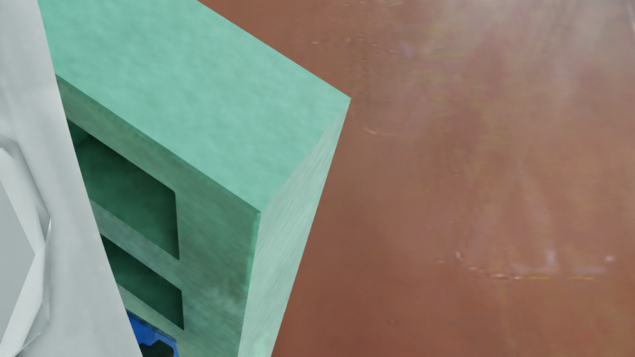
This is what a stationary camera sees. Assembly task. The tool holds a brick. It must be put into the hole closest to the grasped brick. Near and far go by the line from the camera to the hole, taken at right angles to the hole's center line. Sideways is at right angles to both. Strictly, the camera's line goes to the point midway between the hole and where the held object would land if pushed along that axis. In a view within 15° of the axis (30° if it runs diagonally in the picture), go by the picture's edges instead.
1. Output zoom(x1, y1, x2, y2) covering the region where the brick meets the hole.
zoom(0, 67, 290, 357)
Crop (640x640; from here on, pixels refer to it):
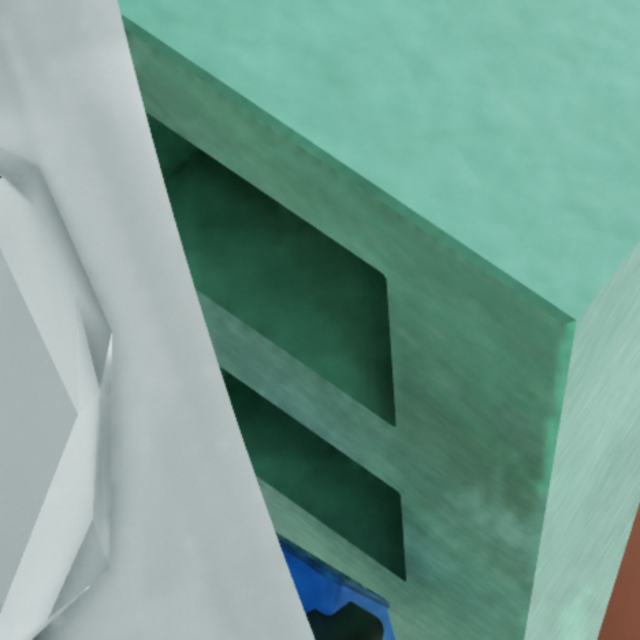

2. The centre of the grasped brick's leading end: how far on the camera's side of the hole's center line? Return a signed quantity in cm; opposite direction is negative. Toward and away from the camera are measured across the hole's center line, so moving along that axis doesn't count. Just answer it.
0.34

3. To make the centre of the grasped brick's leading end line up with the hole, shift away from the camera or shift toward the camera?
away

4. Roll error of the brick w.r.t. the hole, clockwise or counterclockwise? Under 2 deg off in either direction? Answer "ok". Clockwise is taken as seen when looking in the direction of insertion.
counterclockwise

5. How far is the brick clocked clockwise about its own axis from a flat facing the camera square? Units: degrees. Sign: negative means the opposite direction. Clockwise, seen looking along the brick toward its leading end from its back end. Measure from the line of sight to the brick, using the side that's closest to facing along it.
-20

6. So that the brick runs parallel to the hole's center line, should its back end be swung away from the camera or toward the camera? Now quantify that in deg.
toward, 11 deg

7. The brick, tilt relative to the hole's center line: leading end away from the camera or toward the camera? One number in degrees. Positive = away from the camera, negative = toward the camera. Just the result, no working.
-11

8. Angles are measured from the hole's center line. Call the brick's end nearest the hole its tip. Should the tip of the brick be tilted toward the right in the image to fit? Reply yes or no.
yes

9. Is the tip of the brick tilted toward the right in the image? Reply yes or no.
no
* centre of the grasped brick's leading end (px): (279, 536)
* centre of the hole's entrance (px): (283, 456)
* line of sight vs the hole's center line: 78 deg
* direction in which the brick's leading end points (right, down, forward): [0.50, -0.83, 0.23]
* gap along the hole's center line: 0.85 cm
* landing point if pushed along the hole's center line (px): (324, 481)
